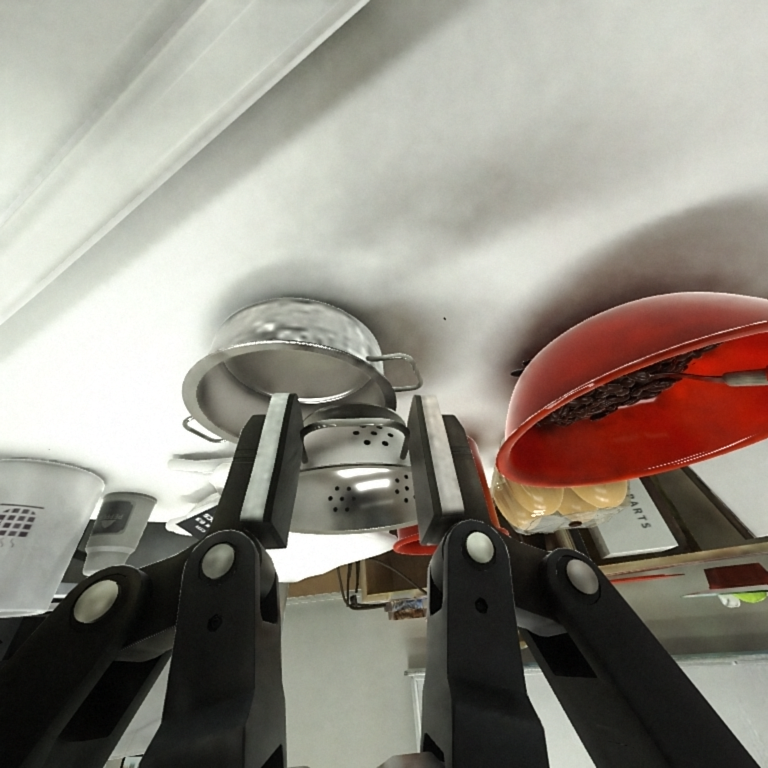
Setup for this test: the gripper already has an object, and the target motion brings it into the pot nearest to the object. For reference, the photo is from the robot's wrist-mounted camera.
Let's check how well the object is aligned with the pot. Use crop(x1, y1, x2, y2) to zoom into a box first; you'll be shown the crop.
crop(80, 170, 550, 640)
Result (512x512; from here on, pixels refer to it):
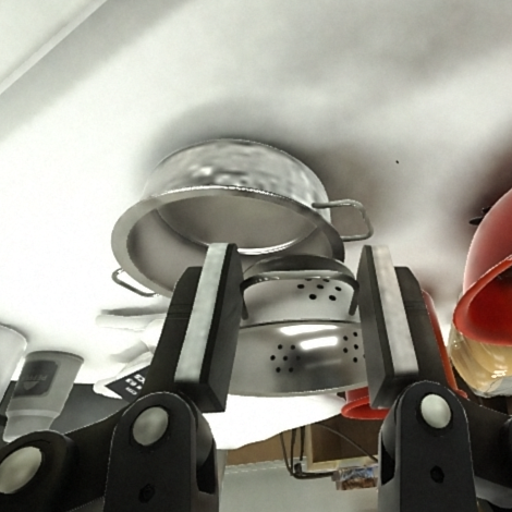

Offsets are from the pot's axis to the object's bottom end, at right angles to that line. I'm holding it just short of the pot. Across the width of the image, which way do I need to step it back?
To the left.

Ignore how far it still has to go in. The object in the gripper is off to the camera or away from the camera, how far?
Away from the camera, 11.6 mm.

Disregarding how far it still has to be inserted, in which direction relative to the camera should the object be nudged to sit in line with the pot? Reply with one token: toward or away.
toward

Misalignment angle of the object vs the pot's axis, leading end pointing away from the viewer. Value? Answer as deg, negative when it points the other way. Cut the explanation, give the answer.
0

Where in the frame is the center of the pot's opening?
(236, 264)

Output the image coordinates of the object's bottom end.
(298, 285)

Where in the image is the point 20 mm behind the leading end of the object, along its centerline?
(299, 323)

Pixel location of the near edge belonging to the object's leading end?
(304, 253)

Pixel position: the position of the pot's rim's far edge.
(241, 307)

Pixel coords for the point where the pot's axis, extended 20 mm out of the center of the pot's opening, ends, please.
(232, 304)

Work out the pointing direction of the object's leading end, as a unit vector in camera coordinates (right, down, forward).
[-0.08, -0.79, 0.61]

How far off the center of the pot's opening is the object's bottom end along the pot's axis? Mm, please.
4.0 mm

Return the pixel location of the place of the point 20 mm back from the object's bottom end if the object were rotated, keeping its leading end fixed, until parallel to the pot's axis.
(299, 323)

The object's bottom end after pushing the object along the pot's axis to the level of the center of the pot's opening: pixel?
(298, 278)
